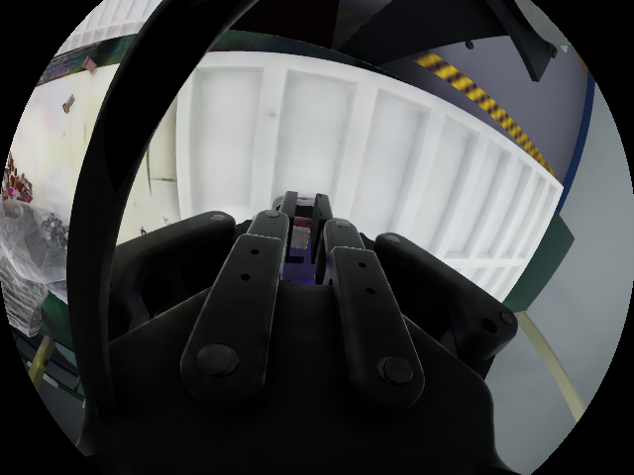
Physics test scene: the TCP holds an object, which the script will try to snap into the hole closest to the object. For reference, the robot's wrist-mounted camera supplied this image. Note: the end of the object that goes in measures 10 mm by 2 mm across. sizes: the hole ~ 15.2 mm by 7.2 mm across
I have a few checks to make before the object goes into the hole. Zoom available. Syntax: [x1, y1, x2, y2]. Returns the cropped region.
[250, 190, 350, 290]
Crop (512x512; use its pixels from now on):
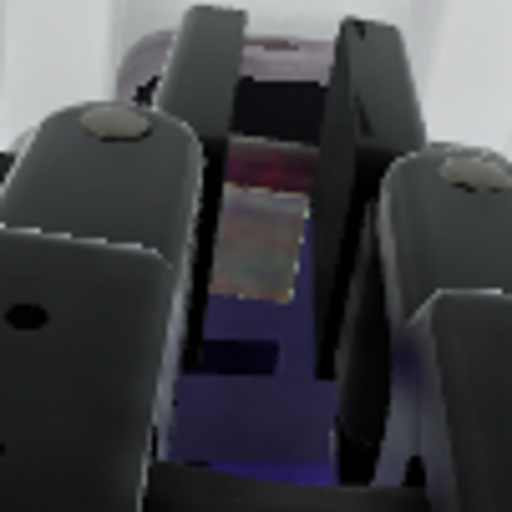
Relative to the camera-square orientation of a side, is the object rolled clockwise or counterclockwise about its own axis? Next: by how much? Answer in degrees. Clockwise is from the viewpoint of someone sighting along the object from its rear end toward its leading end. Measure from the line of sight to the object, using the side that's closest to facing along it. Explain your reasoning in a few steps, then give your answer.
Across its leading end, its midline runs from [206, 289] to [289, 300]
Square to the camera, that would run from [207, 287] to [289, 302]
So it's rolled about 4° counterclockwise
So: Counterclockwise, 4°
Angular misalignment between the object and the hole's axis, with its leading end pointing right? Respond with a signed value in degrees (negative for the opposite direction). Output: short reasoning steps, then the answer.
Leading end at [248, 294]
20 mm back along its center line: [274, 146]
If it were straight, that would be at [271, 146]
The difference has a component of 3.0 px right
At about 9.1 px/mm, that's 3.0 / 9.1 = 0.3 mm
Its rear end leans asin(0.3 / 20) = 1° that way, so its leading end points left
So: -1
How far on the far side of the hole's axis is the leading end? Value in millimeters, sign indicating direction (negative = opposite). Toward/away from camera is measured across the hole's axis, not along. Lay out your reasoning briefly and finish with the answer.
Leading end at [248, 294], hole at [225, 356]
Gap along the axis ≈ 11.7 mm
Pushed straight in, it lands at [237, 371]
Its miss has a component of 12.4 px toward the camera
Scale that way ≈ 4.89 px/mm
Offset = 12.4 / 4.89 = 2.5 mm
So: -2.5
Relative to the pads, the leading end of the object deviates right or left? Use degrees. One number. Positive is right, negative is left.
-1
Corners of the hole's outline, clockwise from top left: [164, 337], [280, 341], [287, 376], [166, 372]
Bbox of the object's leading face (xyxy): [206, 284, 289, 305]
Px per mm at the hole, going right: 7.9
